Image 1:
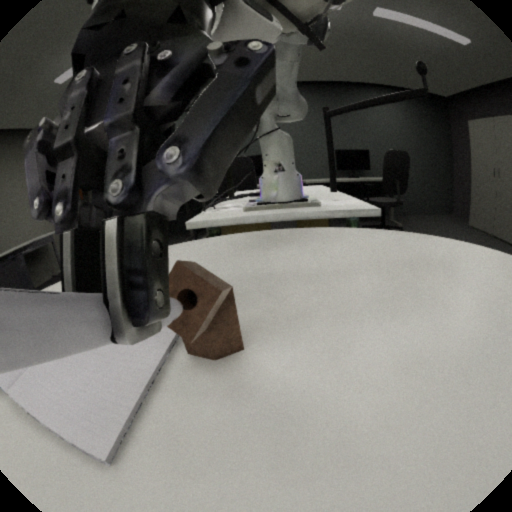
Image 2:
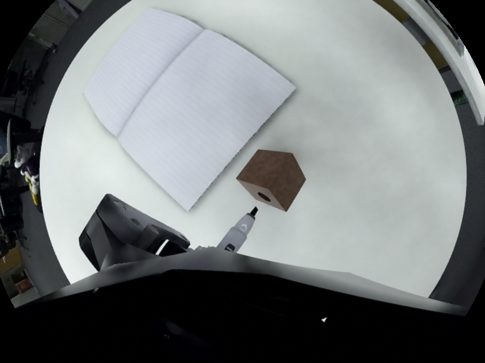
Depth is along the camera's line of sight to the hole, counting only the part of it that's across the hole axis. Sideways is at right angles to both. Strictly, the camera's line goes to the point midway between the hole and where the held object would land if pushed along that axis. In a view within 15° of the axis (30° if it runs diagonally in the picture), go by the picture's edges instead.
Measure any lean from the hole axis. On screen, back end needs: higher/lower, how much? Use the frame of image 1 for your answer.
Lower, 5°
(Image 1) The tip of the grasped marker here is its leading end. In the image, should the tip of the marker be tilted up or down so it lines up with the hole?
up
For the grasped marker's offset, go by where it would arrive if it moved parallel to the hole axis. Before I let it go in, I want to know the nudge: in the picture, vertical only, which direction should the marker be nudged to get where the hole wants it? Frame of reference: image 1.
Up
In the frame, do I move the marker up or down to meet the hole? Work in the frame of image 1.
up
